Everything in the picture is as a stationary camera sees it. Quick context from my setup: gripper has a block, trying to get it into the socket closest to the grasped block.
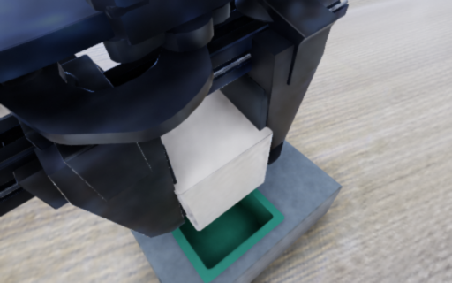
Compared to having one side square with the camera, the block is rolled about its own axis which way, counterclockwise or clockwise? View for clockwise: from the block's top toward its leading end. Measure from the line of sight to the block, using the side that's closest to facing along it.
counterclockwise
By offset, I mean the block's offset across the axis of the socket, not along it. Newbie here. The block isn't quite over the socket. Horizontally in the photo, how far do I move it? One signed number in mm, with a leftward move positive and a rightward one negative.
-2.1 mm
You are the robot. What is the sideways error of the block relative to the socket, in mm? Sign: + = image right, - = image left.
-2.1 mm
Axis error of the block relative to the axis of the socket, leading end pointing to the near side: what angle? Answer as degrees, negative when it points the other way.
-5
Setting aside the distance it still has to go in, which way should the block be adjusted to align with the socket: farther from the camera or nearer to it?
Nearer
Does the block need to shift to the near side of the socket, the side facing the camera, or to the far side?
near
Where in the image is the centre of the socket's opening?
(218, 212)
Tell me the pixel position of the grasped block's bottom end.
(208, 176)
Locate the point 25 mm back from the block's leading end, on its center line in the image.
(201, 136)
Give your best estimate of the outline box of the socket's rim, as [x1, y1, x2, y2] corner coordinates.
[164, 166, 274, 271]
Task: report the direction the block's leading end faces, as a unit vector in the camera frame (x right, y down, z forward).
[0.03, 0.57, 0.82]
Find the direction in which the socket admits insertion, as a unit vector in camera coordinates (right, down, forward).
[0.02, 0.64, 0.77]
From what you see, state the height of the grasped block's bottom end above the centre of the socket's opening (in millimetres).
14.8 mm
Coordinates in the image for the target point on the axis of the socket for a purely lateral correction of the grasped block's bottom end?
(216, 193)
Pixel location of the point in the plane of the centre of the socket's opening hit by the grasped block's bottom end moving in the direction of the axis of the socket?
(211, 195)
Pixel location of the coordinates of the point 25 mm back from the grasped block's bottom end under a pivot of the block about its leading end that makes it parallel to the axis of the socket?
(202, 131)
